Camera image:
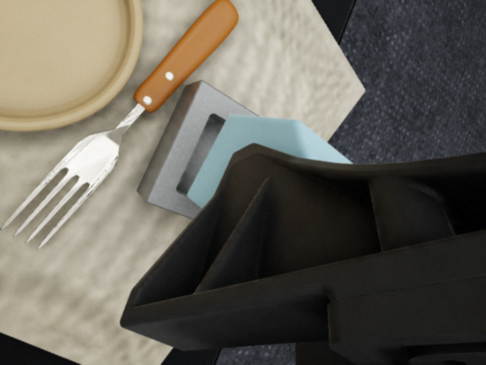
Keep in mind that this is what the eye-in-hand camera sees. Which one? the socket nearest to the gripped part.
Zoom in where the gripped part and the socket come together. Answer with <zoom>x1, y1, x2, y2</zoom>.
<zoom>90, 70, 300, 280</zoom>
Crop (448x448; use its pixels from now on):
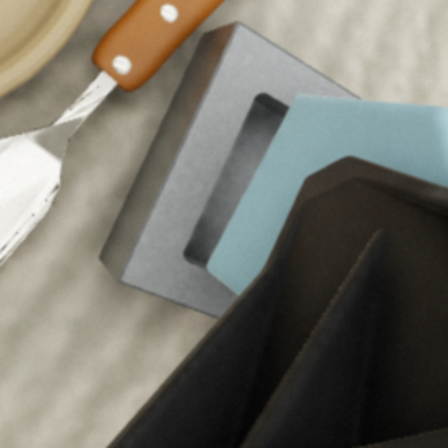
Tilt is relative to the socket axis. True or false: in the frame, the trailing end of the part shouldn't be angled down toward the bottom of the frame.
True
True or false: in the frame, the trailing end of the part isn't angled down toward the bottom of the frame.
False
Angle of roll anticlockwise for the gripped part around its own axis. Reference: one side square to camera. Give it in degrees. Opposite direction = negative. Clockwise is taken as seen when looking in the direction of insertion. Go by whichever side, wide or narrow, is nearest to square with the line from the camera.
-5.9
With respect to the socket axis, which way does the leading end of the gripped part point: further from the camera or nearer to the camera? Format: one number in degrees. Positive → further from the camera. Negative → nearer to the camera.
-3.6
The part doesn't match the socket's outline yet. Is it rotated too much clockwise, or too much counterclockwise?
It's rotated too much clockwise.
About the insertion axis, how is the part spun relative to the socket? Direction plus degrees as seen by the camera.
CW 2.6°
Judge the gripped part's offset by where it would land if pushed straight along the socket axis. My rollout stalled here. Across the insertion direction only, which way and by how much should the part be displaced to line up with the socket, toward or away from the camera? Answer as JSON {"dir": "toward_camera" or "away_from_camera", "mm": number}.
{"dir": "away_from_camera", "mm": 3.3}
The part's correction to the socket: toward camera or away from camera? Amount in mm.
Away from camera, 3.3 mm.
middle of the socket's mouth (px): (293, 209)
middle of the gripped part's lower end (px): (321, 220)
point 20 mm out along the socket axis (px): (324, 219)
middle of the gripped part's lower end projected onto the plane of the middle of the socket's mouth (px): (283, 208)
